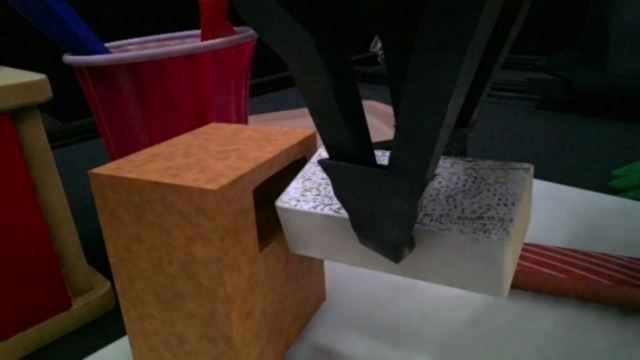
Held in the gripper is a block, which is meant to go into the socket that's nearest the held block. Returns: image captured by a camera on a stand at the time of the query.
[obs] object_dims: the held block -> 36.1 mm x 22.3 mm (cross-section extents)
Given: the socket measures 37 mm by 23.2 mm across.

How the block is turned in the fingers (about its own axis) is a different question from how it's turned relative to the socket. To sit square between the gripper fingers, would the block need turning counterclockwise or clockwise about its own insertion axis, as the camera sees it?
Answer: Clockwise
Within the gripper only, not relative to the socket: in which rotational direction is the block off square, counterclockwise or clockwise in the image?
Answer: Counterclockwise
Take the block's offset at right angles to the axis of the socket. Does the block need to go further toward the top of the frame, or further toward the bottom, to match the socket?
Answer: Further toward the bottom
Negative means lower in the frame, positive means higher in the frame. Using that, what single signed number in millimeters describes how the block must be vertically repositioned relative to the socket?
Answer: -2 mm
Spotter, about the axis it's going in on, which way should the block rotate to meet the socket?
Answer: Clockwise
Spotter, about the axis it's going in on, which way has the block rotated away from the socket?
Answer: Counterclockwise
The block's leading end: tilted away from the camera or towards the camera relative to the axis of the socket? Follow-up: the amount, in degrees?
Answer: 3.6° away
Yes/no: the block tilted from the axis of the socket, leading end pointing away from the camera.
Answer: Yes
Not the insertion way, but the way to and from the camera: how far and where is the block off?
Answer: 7 mm too far from the camera
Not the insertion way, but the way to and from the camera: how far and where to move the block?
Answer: 7 mm closer to the camera
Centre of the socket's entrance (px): [284, 199]
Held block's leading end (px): [305, 196]
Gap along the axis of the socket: 5 mm
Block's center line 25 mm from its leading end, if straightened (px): [371, 205]
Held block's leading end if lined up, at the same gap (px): [296, 201]
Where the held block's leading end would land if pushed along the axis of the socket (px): [294, 195]
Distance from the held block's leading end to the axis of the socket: 7 mm
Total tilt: 3.7°
